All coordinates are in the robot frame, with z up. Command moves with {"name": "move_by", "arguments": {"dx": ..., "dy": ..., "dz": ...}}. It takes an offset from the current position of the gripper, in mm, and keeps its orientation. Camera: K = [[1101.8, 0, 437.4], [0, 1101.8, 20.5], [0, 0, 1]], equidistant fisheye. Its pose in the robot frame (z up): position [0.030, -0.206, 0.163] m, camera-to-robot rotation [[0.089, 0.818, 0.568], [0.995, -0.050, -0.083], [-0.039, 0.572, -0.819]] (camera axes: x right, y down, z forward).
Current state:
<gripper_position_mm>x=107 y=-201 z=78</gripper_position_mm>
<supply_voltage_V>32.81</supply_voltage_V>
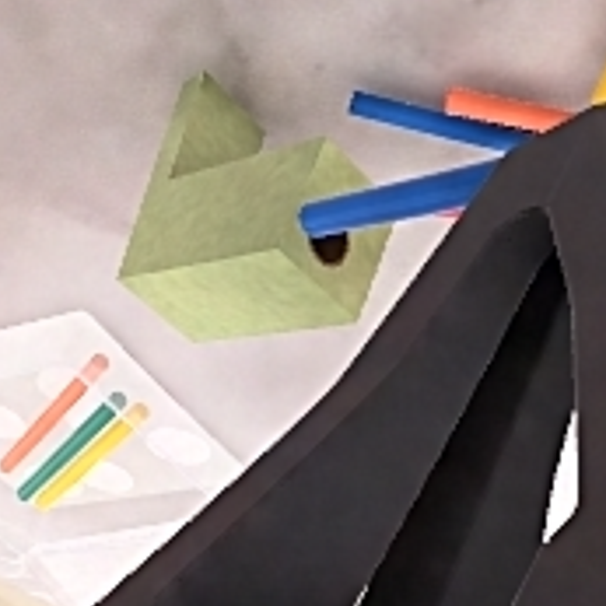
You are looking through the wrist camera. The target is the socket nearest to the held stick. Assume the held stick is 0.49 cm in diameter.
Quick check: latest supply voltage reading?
32.81 V
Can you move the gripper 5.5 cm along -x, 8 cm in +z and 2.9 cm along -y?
{"name": "move_by", "arguments": {"dx": -55, "dy": -29, "dz": 80}}
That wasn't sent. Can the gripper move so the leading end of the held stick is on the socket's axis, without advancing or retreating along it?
{"name": "move_by", "arguments": {"dx": 5, "dy": 4, "dz": -2}}
